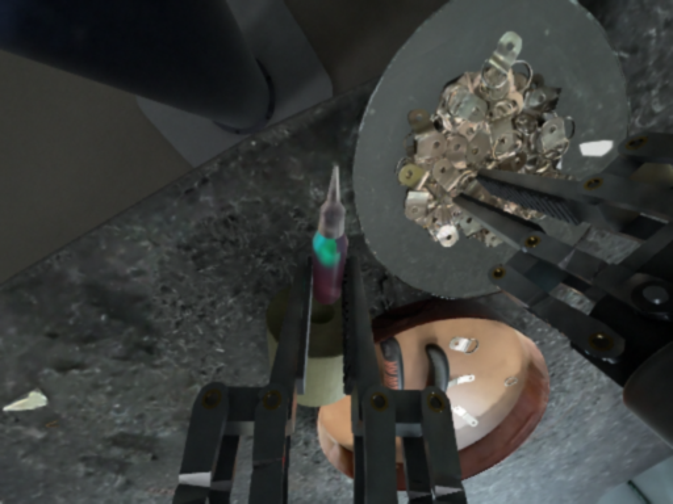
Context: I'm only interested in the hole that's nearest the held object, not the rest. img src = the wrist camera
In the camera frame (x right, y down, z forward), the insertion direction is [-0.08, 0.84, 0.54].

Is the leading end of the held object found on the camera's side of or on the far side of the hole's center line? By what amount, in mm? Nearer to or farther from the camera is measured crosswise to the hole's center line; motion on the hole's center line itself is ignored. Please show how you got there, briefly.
Leading end at [326, 293], hole at [319, 312]
Gap along the axis ≈ 14.5 mm
Pushed straight in, it lands at [324, 310]
Its miss has a component of 2.2 px away from the camera
Scale that way ≈ 1.15 px/mm
Offset = 2.2 / 1.15 = 1.9 mm
Answer: Far side, 1.9 mm

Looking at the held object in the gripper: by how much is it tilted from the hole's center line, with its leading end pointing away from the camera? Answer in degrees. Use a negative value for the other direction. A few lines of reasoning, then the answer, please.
Leading end at [326, 293]
50 mm back along its center line: [331, 232]
If it were straight, that would be at [332, 219]
The difference has a component of 10.1 px towards the camera
At about 0.94 px/mm, that's 10.1 / 0.94 = 10.7 mm
Its tail end leans asin(10.7 / 50) = 12° that way, so its leading end points away from the camera
Answer: +12

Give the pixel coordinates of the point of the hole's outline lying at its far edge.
[320, 301]

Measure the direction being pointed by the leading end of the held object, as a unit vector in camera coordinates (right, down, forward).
[-0.07, 0.70, 0.71]

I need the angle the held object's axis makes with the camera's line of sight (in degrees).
35°
